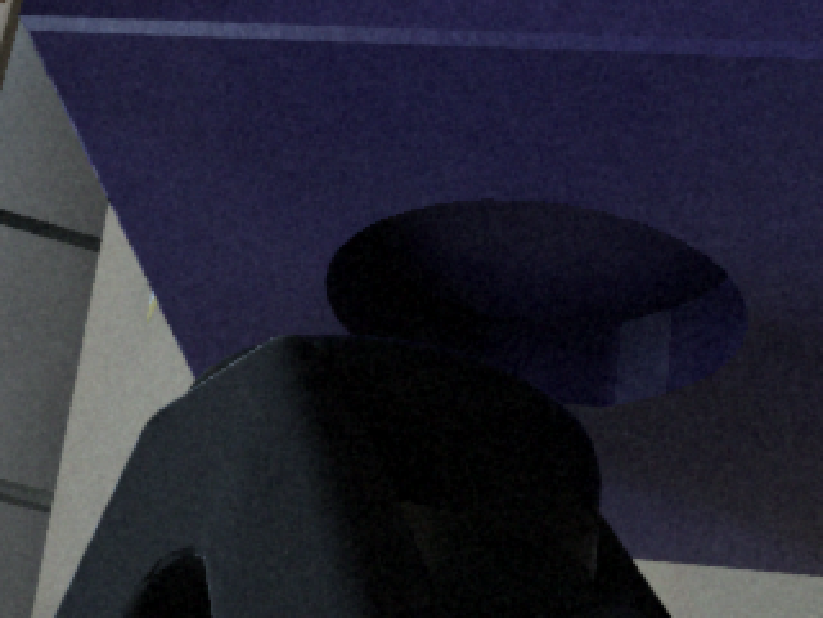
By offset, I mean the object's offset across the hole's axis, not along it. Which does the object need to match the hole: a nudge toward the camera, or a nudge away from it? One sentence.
It needs a nudge away from the camera.
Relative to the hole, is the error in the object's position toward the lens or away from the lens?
Toward the lens
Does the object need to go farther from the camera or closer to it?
Farther from the camera, by 3 mm.
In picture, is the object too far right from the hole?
No
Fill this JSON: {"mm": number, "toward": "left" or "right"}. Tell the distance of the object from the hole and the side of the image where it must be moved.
{"mm": 9, "toward": "right"}
